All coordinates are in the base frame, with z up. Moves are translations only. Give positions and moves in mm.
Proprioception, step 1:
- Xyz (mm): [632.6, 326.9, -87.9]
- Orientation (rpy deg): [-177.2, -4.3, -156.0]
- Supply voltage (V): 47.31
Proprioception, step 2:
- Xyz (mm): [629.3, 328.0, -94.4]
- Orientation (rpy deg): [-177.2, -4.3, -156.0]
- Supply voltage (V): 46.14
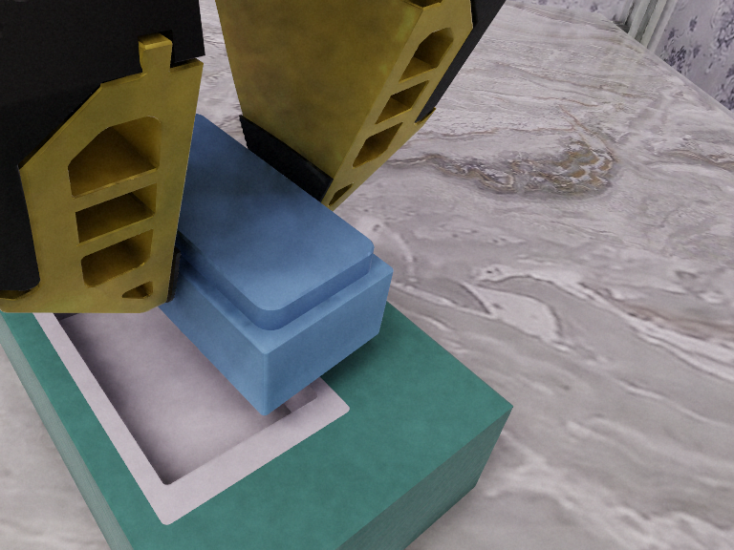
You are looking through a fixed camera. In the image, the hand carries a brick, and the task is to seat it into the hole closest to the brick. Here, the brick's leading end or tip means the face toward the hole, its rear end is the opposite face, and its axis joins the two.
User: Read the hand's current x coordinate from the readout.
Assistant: 629.3 mm

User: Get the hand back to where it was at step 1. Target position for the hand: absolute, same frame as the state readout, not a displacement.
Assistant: [632.6, 326.9, -87.9]

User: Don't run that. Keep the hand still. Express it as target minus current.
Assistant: [0.0, 0.0, 0.0]

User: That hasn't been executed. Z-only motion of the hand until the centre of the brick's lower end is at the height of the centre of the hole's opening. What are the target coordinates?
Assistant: [629.3, 328.0, -106.9]

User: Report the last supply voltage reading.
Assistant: 46.14 V
